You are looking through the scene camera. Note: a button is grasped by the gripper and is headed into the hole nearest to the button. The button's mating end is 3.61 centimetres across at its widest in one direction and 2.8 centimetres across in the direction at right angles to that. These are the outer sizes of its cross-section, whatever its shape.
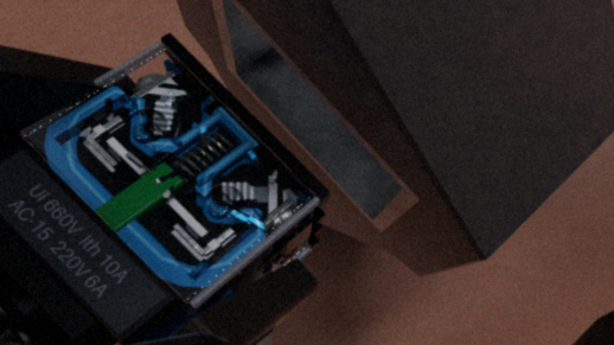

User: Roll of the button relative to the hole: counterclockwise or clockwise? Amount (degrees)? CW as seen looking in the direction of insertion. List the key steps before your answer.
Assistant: Across its leading end, its midline runs from (183,82) to (324,222)
Matched to the hole, that would run from (181,75) to (322,226)
So it's rolled about 8° counterclockwise
Answer: counterclockwise, 8°

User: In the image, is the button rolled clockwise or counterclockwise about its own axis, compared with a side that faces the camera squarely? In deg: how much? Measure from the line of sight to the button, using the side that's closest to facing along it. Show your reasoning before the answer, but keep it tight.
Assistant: Across its leading end, its midline runs from (183,82) to (324,222)
Square to the camera, that would run from (182,65) to (316,229)
So it's rolled about 21° counterclockwise
Answer: counterclockwise, 21°

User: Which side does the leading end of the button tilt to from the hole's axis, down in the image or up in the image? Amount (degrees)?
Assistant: down, 2°

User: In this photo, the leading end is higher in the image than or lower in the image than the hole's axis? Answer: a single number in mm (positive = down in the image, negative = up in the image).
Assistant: -2.5

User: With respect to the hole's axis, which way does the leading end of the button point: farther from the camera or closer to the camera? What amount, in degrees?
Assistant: farther, 8°

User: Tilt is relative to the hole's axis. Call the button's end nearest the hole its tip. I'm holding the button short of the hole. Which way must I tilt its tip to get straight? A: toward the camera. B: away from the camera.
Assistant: A

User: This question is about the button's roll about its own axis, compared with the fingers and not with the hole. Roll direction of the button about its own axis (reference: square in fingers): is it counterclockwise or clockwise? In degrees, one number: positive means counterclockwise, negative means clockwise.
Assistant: +7

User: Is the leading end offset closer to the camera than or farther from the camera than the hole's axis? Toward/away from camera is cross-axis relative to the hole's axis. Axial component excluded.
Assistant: farther

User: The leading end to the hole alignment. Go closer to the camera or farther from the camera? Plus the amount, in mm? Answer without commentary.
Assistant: closer, 1.8 mm
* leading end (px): (253,151)
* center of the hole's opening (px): (309,124)
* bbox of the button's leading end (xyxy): [170, 32, 331, 246]
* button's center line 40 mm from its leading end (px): (51,303)
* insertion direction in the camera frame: [0.70, -0.68, 0.24]
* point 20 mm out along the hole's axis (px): (223,195)
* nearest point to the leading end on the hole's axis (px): (264,161)
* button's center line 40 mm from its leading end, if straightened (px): (64,307)
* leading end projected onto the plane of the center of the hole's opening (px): (298,114)
